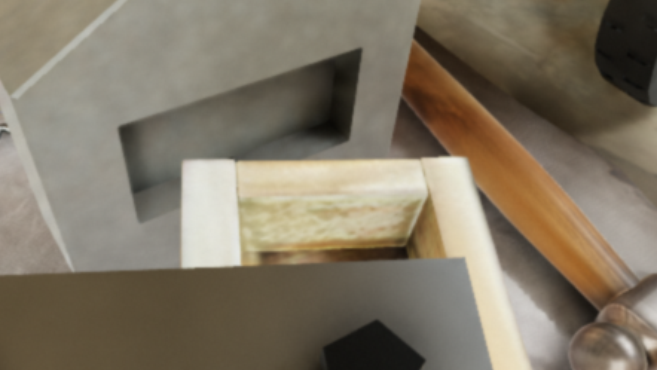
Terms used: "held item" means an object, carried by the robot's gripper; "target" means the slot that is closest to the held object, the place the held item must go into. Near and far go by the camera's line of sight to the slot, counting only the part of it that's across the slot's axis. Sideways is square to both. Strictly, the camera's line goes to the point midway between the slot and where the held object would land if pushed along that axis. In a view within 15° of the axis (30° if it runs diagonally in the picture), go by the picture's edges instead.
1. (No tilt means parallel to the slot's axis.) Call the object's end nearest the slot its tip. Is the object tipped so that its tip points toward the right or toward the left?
Its tip points toward the right.

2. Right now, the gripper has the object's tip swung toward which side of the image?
Right

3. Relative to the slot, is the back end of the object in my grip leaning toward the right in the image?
No

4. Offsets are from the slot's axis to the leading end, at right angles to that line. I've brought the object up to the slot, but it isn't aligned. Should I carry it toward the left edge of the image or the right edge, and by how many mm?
The left edge, 3.7 mm

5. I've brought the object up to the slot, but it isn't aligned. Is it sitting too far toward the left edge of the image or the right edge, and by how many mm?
The right edge, 3.7 mm

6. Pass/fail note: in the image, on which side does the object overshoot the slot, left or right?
Right
